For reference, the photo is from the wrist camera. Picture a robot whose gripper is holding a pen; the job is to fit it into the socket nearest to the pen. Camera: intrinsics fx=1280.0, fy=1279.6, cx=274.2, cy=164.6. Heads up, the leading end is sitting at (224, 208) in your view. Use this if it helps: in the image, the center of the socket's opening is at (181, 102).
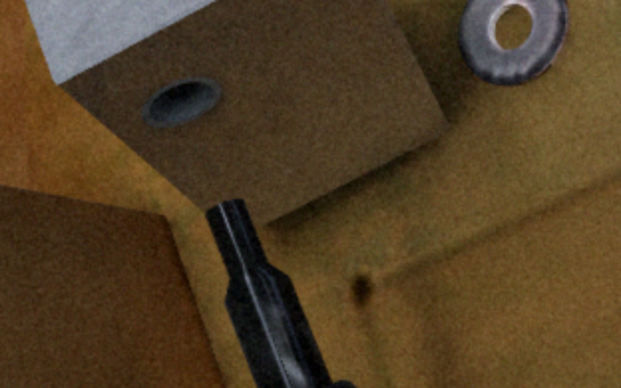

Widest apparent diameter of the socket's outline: 68 px
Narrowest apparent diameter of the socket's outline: 34 px
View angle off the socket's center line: 60°
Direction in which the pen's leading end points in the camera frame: [-0.36, -0.88, 0.30]
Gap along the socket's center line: 23.3 mm
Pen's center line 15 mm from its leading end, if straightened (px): (261, 298)
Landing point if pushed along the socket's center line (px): (171, 79)

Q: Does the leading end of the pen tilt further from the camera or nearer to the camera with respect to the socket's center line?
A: Nearer

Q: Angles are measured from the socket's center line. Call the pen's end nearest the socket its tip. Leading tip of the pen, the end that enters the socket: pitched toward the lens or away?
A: Toward the lens

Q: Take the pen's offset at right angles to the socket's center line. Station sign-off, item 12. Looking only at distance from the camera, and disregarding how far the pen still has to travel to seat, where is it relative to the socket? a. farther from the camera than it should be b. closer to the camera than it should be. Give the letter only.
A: b

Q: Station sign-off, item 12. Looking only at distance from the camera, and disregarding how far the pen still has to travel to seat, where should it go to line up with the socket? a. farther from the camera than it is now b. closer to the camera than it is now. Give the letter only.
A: a
